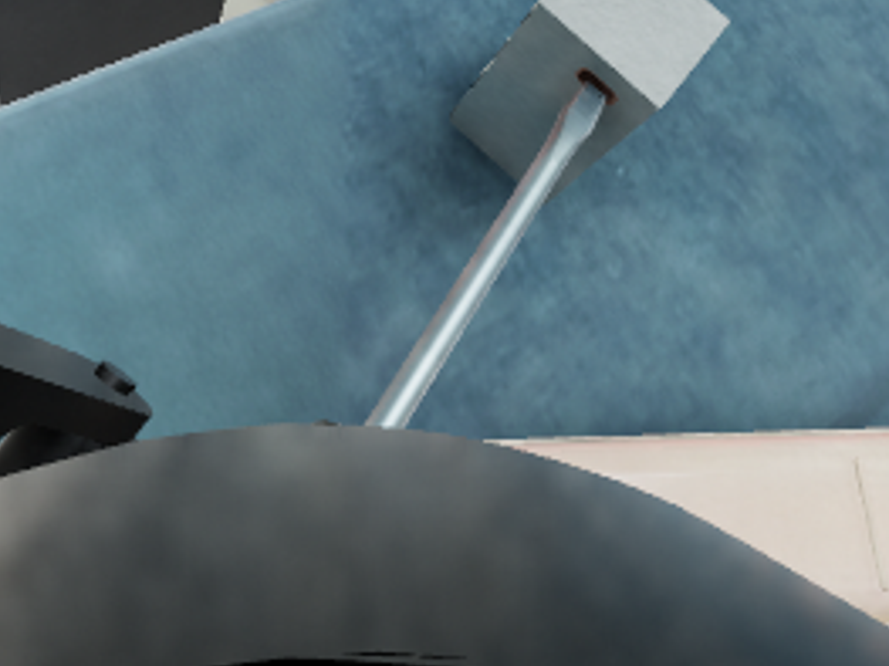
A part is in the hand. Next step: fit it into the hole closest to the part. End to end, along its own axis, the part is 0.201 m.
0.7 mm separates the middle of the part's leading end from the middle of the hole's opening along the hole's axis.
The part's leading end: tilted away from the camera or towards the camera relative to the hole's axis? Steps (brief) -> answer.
If it were straight, the part would be seen about 52° from end-on
It's seen about 45° from end-on
Its rear end leans 52 - 45 = 7° towards the camera, so its leading end points away from the camera
Answer: Away
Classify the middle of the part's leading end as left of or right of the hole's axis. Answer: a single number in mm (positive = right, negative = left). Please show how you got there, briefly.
Leading end at (595, 89), hole at (596, 86)
Gap along the axis ≈ 0.7 mm
Pushed straight in, it lands at (597, 88)
Its miss has a component of 1.7 px right
Scale that way ≈ 4.47 px/mm
Offset = 1.7 / 4.47 = 0.4 mm
Answer: +0.4
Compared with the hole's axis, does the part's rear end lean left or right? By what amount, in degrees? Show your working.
Leading end at (595, 89)
50 mm back along its center line: (500, 245)
If it were straight, that would be at (467, 241)
The difference has a component of 27.9 px right
At about 5.03 px/mm, that's 27.9 / 5.03 = 5.5 mm
Its rear end leans asin(5.5 / 50) = 6° that way, so its leading end points left
Answer: Right, 6°
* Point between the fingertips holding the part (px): (301, 561)
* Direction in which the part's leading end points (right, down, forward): [0.48, -0.66, 0.57]
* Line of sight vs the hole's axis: 52°
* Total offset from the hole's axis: 0.4 mm
